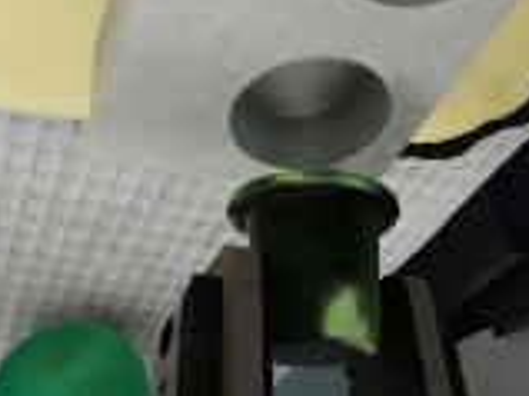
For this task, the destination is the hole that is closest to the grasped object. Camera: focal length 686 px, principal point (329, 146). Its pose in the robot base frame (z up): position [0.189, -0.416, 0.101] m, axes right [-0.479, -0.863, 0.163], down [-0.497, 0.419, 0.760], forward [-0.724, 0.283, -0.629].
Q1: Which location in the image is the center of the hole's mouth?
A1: (311, 118)
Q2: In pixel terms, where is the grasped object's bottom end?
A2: (313, 209)
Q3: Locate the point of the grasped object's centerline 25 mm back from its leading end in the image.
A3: (314, 334)
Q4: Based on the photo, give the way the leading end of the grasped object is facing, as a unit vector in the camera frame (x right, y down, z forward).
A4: [-0.02, -0.86, 0.51]
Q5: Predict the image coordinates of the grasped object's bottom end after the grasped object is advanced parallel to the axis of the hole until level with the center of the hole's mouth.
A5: (297, 119)
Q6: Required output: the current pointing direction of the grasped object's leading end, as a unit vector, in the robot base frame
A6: [0.07, -0.20, -0.98]
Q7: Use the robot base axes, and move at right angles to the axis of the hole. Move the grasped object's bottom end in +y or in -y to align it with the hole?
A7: -y
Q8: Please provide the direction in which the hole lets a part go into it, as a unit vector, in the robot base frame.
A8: [0.00, 0.00, -1.00]
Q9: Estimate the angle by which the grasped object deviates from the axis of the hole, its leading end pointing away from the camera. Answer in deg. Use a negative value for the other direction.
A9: -8
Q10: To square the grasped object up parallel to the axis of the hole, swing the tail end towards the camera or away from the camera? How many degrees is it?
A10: towards, 8°
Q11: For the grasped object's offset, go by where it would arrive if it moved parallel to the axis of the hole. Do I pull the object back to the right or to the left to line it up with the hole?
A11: right
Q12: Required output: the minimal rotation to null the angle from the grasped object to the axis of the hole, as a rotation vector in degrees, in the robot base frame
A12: [12, 4, 0]
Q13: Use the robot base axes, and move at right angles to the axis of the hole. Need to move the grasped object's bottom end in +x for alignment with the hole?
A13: no
